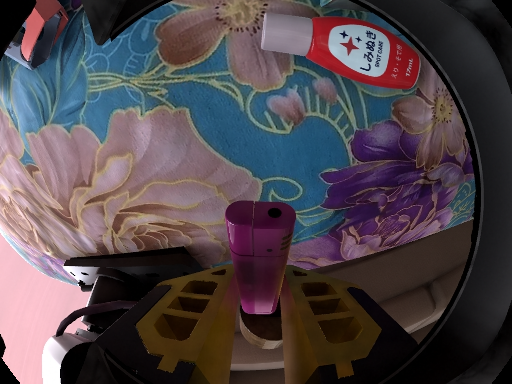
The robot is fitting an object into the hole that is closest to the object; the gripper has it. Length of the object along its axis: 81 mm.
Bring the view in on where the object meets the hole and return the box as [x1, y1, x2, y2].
[200, 230, 310, 340]
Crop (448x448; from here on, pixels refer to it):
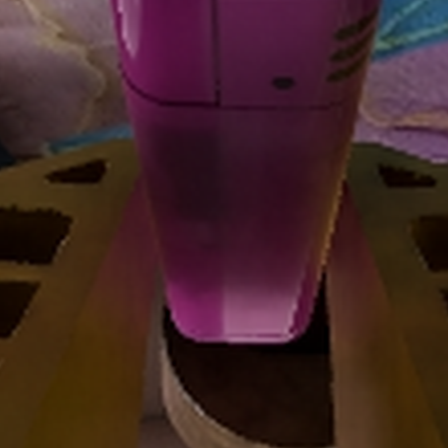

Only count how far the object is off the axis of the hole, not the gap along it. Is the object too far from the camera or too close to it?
Too close to the camera, by 5 mm.

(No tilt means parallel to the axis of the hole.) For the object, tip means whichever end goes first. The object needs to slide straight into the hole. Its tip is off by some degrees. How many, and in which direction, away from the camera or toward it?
3 degrees, away from the camera.

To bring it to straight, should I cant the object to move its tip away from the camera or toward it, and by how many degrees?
Tip toward the camera, 3°

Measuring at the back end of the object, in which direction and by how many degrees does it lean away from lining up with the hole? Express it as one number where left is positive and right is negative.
+3°

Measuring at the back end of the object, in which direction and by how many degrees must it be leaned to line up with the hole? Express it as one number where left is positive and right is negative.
-3°
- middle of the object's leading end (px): (241, 311)
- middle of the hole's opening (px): (300, 321)
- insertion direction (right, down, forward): [-0.06, 0.78, 0.62]
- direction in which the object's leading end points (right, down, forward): [0.01, 0.76, 0.65]
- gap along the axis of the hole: 1.0 cm
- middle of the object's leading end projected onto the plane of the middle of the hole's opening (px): (236, 333)
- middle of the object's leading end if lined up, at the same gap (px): (309, 299)
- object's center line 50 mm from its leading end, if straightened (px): (277, 131)
